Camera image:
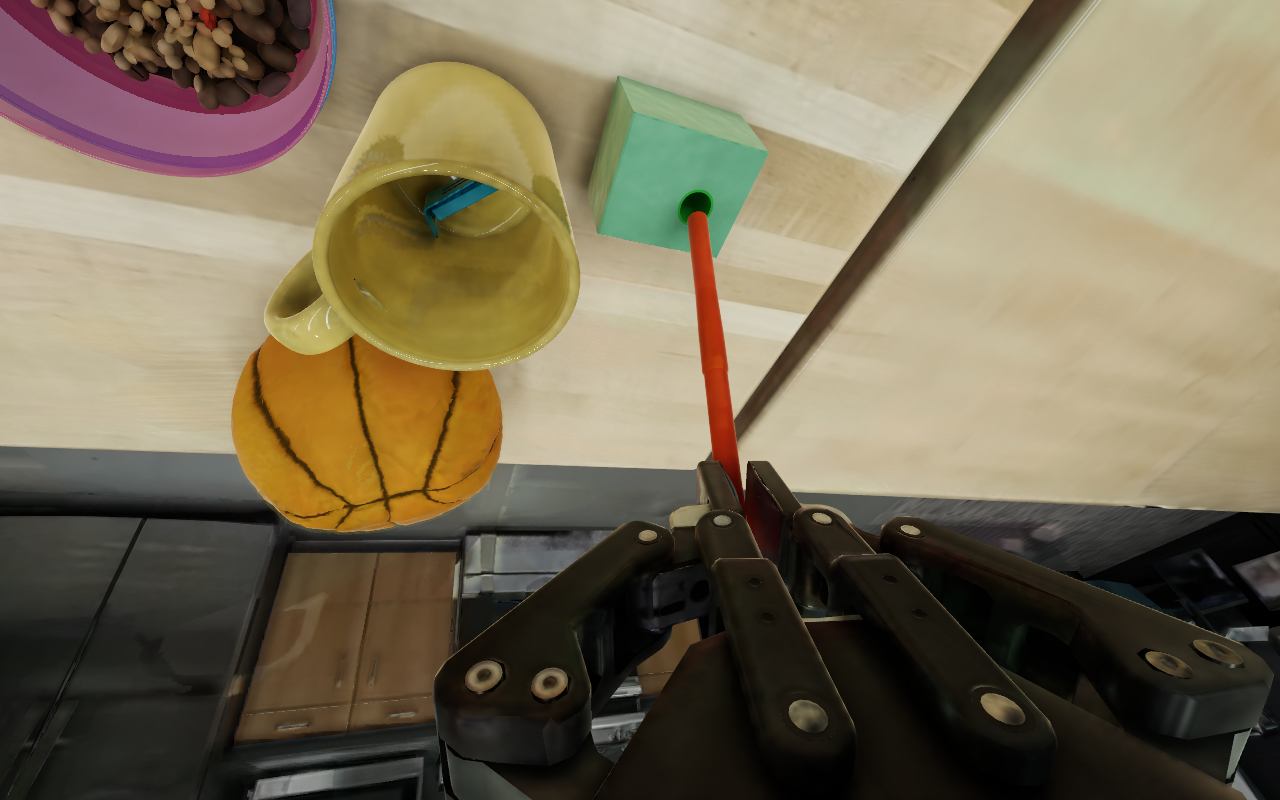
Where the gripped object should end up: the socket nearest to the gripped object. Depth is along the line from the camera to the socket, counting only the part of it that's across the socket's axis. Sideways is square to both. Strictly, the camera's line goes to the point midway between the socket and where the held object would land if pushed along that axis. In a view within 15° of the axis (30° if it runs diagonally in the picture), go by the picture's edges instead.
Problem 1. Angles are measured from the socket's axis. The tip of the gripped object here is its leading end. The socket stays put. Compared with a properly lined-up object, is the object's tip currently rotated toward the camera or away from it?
The tip is rotated 5.3° toward the camera.
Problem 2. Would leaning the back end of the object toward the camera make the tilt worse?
No
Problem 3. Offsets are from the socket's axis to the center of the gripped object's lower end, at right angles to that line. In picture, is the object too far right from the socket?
No
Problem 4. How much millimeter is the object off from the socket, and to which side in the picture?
1.7 mm to the left
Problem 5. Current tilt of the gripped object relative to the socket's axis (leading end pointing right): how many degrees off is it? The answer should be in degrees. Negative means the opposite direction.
12.4
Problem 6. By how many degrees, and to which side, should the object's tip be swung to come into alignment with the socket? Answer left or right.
12.4 degrees, left
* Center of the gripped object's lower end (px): (697, 220)
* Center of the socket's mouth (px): (695, 208)
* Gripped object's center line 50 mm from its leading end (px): (707, 304)
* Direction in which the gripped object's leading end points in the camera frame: [-0.03, -0.87, 0.50]
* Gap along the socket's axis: 9.7 mm
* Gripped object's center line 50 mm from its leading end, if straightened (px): (728, 287)
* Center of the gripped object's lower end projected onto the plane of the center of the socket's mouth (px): (691, 209)
